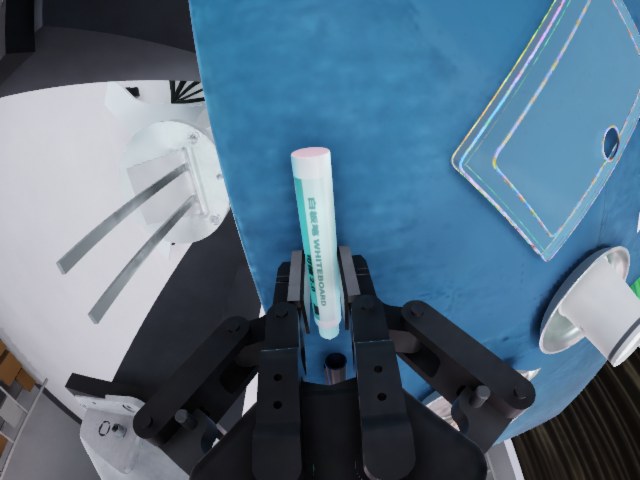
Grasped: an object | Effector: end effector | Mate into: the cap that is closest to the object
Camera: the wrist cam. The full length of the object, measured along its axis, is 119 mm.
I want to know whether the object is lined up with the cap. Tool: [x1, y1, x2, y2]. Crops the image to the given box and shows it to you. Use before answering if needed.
[270, 280, 420, 430]
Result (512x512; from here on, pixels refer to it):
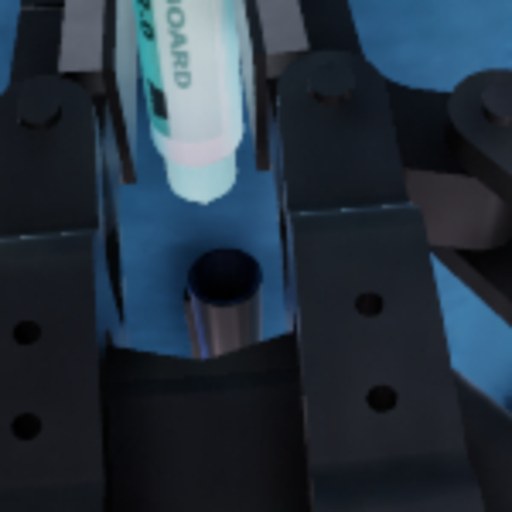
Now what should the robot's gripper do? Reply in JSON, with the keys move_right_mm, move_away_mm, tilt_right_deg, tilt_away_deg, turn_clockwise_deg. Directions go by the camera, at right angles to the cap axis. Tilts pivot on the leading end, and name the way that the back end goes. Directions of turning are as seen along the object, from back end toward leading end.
{"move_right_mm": 2.4, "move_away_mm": 5.6, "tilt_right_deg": 0, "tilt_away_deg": 3, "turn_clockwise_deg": 0}
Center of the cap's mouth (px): (224, 276)
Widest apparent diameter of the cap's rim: 63 px
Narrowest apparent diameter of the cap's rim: 50 px
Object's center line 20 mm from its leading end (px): (197, 132)
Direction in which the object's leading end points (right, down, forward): [0.09, 0.83, 0.54]
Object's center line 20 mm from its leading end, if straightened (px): (196, 127)
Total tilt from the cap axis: 3 degrees
